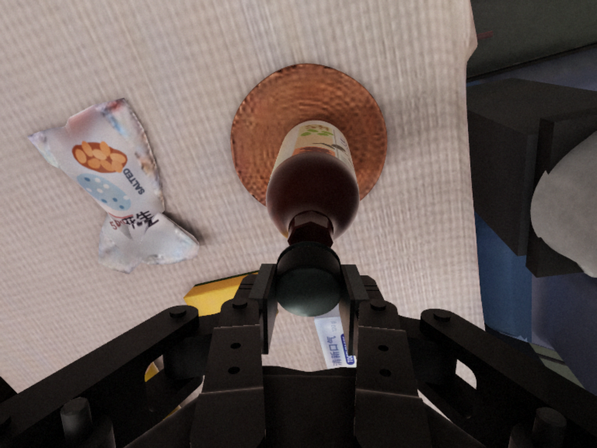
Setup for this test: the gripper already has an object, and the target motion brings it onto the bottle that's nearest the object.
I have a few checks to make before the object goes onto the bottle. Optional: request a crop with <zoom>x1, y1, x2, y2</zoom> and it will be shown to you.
<zoom>240, 190, 380, 330</zoom>
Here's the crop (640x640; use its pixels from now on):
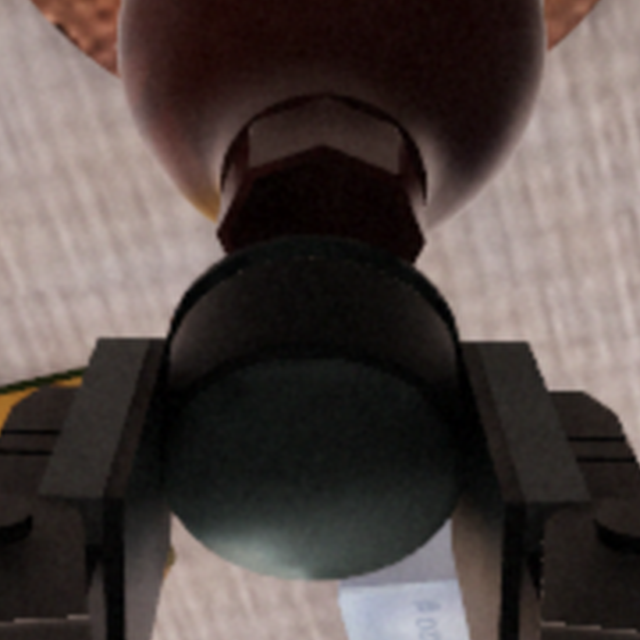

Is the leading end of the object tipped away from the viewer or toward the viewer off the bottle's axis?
toward
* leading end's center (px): (313, 355)
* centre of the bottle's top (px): (320, 237)
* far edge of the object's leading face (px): (307, 465)
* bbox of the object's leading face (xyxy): [167, 234, 460, 465]
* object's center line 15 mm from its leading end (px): (311, 457)
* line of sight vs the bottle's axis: 30°
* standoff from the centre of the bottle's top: 23.5 mm
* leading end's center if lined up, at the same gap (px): (314, 353)
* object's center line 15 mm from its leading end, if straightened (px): (308, 446)
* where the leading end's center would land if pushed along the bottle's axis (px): (319, 239)
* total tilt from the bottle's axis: 5°
